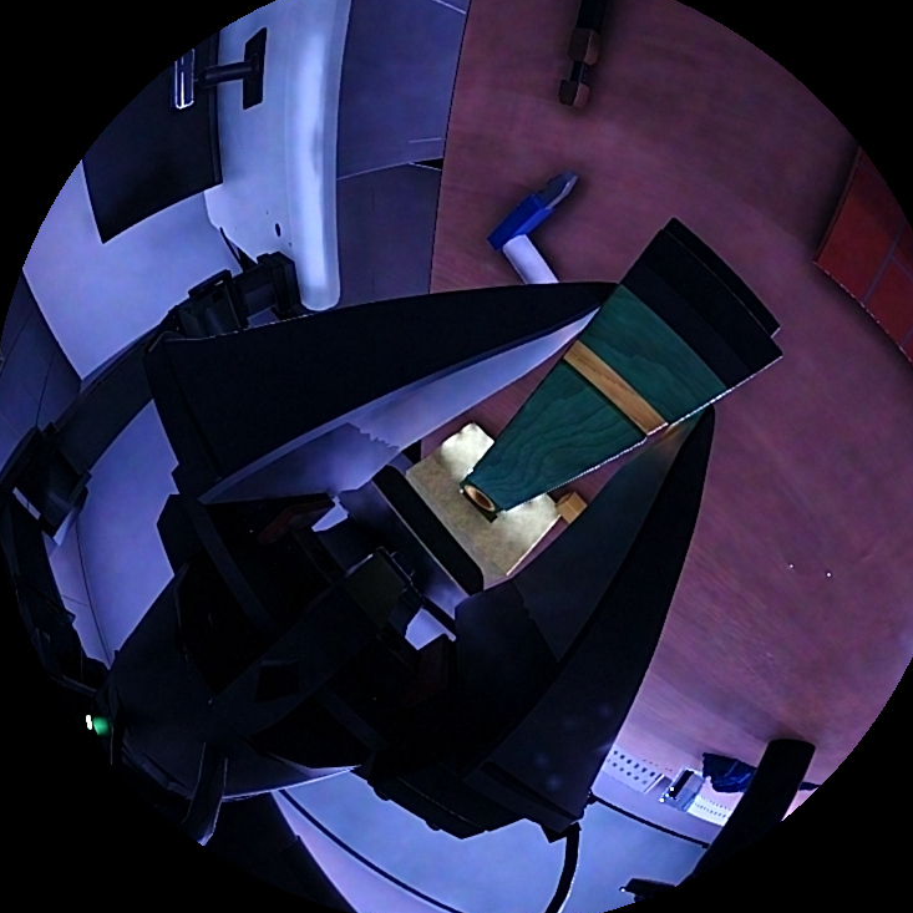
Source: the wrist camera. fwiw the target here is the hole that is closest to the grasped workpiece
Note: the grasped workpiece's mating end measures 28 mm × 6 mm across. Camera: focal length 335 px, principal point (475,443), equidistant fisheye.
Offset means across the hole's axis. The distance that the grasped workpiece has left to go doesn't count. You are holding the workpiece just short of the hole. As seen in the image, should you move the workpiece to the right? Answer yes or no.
Yes
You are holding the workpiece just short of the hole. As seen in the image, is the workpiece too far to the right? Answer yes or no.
No
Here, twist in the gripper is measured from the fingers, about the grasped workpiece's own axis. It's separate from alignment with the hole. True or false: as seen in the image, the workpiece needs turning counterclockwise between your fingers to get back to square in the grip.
False
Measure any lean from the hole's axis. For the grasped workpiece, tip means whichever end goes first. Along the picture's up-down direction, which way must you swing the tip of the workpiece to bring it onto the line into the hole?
Downward
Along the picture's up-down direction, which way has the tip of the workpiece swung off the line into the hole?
Upward
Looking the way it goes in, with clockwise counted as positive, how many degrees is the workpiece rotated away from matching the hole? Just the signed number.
-8
